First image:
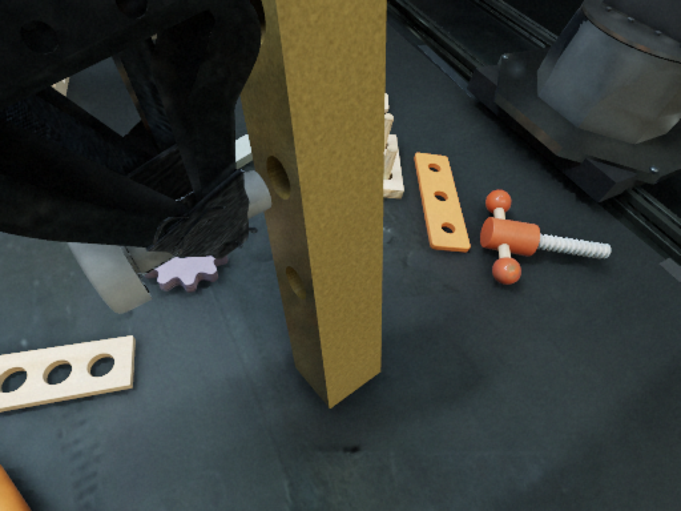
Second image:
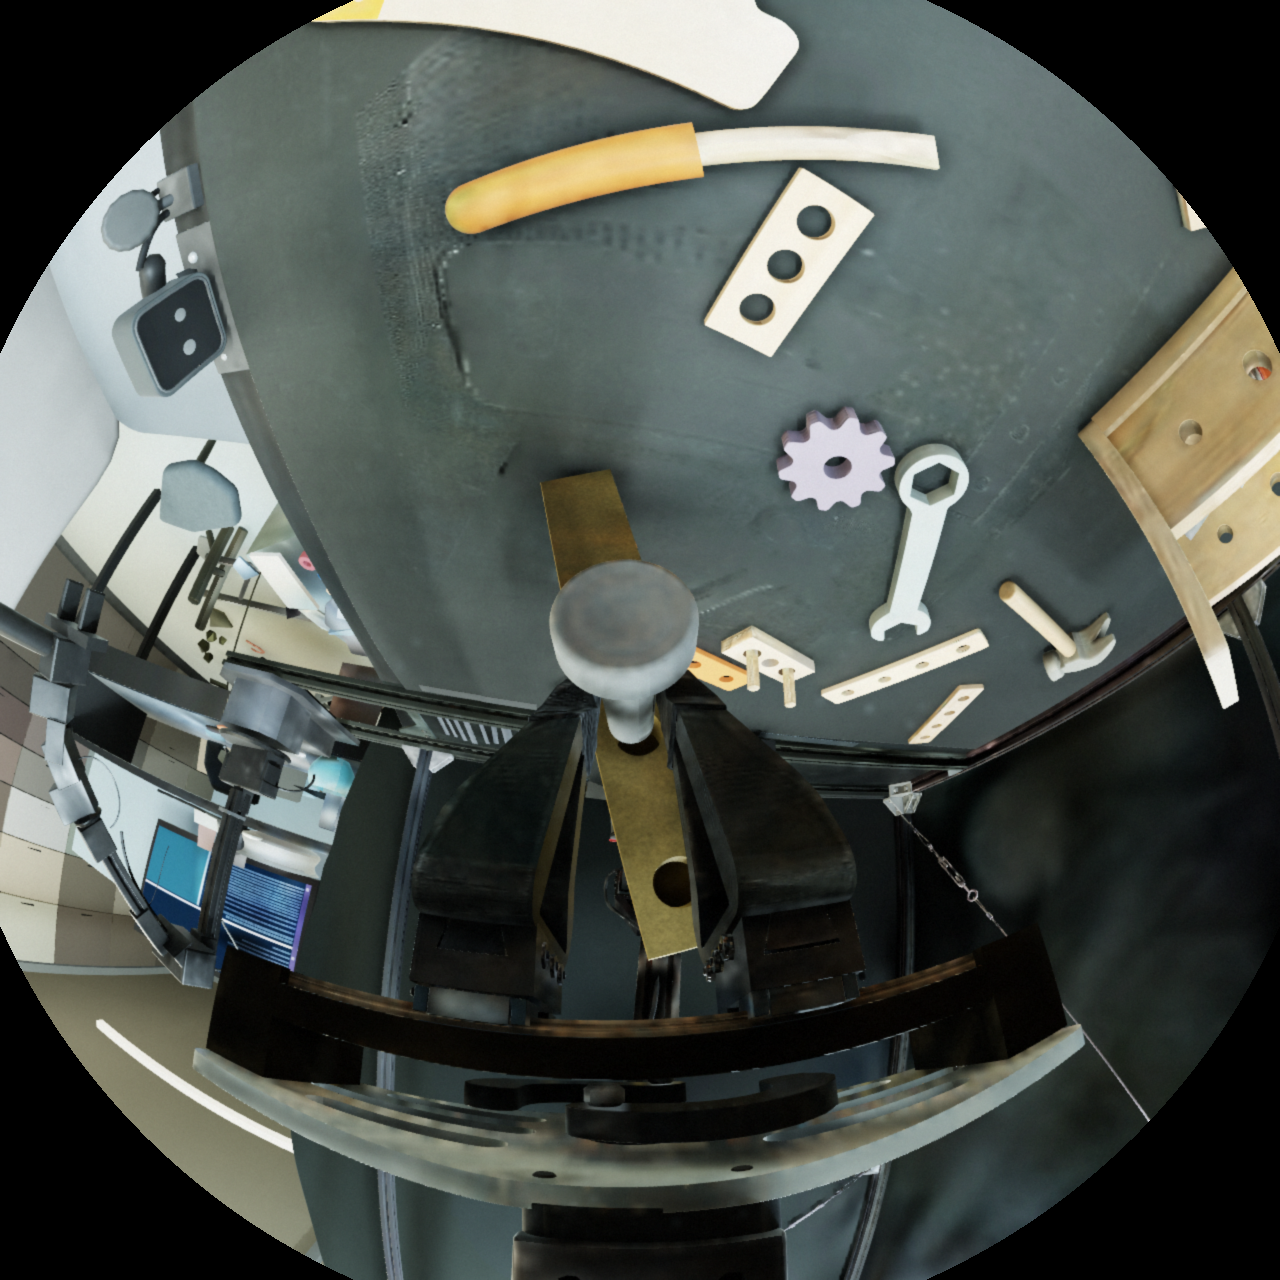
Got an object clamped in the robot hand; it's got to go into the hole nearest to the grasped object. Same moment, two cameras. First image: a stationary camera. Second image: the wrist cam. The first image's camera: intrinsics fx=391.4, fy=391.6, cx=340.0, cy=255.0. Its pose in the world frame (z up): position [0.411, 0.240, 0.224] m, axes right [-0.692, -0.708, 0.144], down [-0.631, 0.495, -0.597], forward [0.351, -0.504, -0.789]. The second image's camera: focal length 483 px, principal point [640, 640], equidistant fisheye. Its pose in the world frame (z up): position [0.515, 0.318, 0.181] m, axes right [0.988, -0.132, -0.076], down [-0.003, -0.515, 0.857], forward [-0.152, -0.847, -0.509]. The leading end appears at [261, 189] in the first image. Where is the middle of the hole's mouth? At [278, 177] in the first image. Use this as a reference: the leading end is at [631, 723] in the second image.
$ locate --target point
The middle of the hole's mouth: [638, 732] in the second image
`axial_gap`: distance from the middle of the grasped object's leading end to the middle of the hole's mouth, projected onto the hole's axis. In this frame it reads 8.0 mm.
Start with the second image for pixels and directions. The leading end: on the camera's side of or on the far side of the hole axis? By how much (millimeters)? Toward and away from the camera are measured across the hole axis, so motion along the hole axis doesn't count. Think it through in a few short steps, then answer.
The second image: leading end at [631, 723], hole at [638, 732]
The first image: leading end at [261, 189], hole at [278, 177]
Let g be the gap along the axis, d the offset away from the second image's camera, and s the offset to the right in the second image
s ≈ -2.2 mm
In the second image it looks 2.9 mm out along the axis: 0.34 g + 0.94 d + 0.02 s = 2.9
In the first image it looks 6.8 mm out along the axis: 0.92 g + 0.26 d + 0.3 s = 6.8
Solving: g = 8.0 mm, d = 0.2 mm
=> 0.2 mm to the far side
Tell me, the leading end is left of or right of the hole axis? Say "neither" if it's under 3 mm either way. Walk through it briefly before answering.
Leading end at [631, 723], hole at [638, 732]
Gap along the axis ≈ 8.0 mm
Pushed straight in, it lands at [631, 732]
Its miss has a component of 6.7 px left
Scale that way ≈ 3.11 px/mm
Offset = 6.7 / 3.11 = 2.2 mm
=> neither
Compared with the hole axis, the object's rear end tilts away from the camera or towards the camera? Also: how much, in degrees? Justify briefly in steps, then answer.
If it were straight, the object would be seen about 21° from end-on
It's seen about 25° from end-on
Its rear end leans 25 - 21 = 4° away from the camera, so its leading end points towards the camera
=> 4 deg away
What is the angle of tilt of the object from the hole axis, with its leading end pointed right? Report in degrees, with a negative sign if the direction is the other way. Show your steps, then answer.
Leading end at [631, 723]
50 mm back along its center line: [624, 626]
If it were straight, that would be at [626, 640]
The difference has a component of 1.3 px left
At about 4.61 px/mm, that's 1.3 / 4.61 = 0.3 mm
Its rear end leans asin(0.3 / 50) = 0° that way
=> 0
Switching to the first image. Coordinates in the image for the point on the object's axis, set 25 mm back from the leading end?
[191, 220]
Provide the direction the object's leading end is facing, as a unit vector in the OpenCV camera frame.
[0.79, -0.46, 0.40]
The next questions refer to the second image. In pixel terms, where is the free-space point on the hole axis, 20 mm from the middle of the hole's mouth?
[637, 708]
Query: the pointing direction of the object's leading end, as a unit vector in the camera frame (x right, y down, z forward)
[0.01, 0.57, 0.82]
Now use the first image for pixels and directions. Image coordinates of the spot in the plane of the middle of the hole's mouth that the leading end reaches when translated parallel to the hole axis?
[281, 181]
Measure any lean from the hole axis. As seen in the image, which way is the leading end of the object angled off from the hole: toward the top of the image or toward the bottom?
top
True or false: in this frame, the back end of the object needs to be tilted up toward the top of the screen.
True
